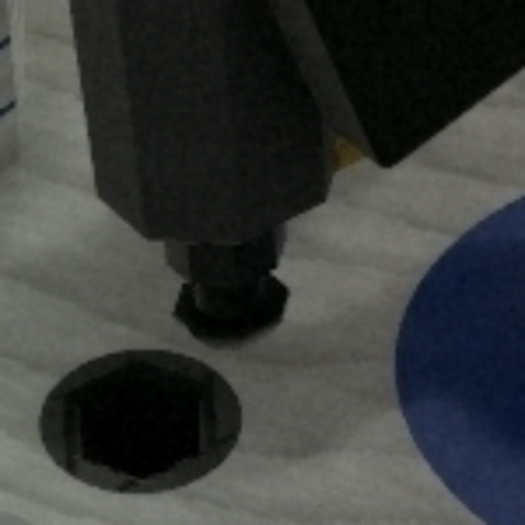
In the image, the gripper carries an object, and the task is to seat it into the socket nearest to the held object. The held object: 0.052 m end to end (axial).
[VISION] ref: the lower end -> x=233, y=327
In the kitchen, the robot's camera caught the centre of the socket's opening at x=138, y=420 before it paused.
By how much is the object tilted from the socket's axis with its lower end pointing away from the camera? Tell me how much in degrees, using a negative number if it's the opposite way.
-4
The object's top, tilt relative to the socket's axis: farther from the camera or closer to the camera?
Farther
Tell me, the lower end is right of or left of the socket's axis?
Right
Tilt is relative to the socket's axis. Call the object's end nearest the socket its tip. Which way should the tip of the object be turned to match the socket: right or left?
Left
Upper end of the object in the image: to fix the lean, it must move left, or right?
right
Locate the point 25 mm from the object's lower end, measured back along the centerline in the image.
x=205, y=27
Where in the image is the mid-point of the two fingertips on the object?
x=180, y=20
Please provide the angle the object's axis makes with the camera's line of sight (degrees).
47 degrees
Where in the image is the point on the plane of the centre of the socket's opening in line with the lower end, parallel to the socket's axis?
x=231, y=412
